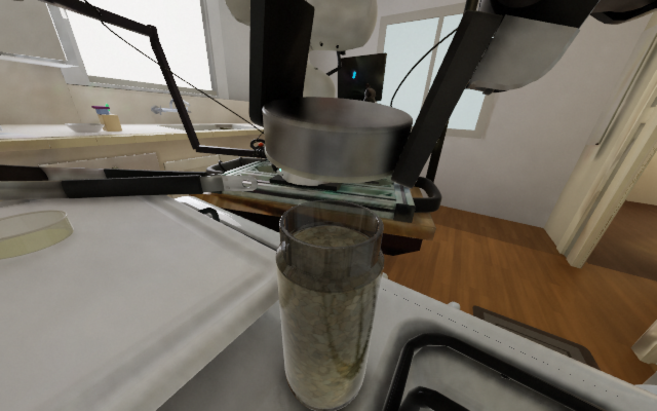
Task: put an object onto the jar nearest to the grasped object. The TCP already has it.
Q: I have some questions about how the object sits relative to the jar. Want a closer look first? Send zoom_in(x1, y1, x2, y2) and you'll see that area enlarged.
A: zoom_in(160, 40, 410, 290)
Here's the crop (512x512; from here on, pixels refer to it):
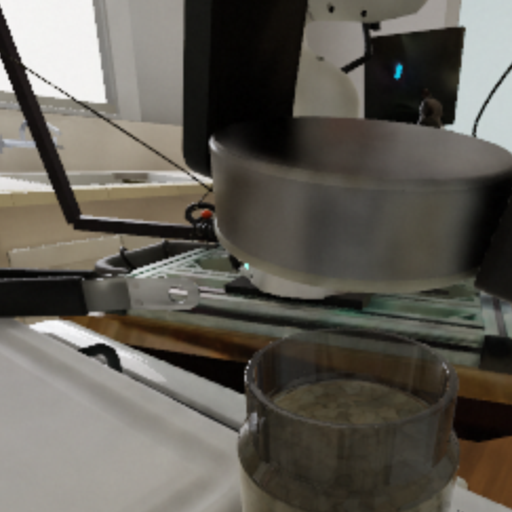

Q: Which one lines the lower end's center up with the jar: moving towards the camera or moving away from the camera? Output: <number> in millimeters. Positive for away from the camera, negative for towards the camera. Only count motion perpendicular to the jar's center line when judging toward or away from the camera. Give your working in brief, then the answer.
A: Lower end at (357, 229), jar at (351, 367)
Gap along the axis ≈ 24.5 mm
Pushed straight on, it lands at (351, 361)
Its miss has a component of 5.8 px away from the camera
Scale that way ≈ 2.46 px/mm
Offset = 5.8 / 2.46 = 2.4 mm
Final answer: -2.4

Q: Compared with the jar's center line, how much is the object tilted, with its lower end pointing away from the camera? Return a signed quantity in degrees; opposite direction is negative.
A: 10

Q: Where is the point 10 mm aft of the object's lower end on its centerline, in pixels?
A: (362, 165)

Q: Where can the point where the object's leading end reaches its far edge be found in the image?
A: (360, 190)
